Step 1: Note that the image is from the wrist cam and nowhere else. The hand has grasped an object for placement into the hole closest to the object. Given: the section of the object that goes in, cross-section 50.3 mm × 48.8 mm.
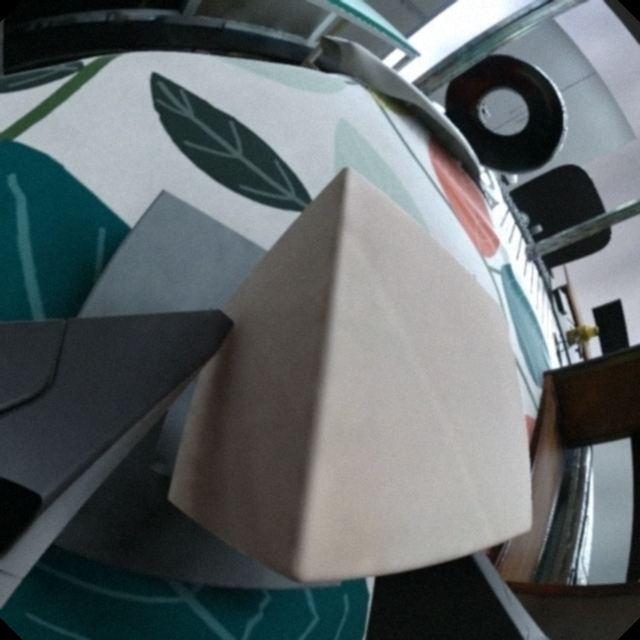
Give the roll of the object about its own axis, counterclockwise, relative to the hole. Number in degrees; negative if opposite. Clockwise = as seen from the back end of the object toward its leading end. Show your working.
Across its leading end, its midline runs from (268, 522) to (298, 343)
Matched to the hole, that would run from (265, 522) to (299, 344)
So it's rolled about 1° counterclockwise
=> 1
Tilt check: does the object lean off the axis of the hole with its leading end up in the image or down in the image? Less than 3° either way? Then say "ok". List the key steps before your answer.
Leading end at (283, 426)
50 mm back along its center line: (465, 372)
If it were straight, that would be at (472, 419)
The difference has a component of 47.5 px up in the image
At about 7.28 px/mm, that's 47.5 / 7.28 = 6.5 mm
Its back end leans asin(6.5 / 50) = 7° that way, so its leading end points down in the image
=> Down
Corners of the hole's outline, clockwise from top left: (208, 307), (333, 369), (301, 508), (149, 471)
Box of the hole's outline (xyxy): [149, 307, 333, 508]
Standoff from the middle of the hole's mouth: 16.7 mm
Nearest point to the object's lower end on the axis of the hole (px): (280, 415)
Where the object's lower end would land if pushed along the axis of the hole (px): (256, 425)
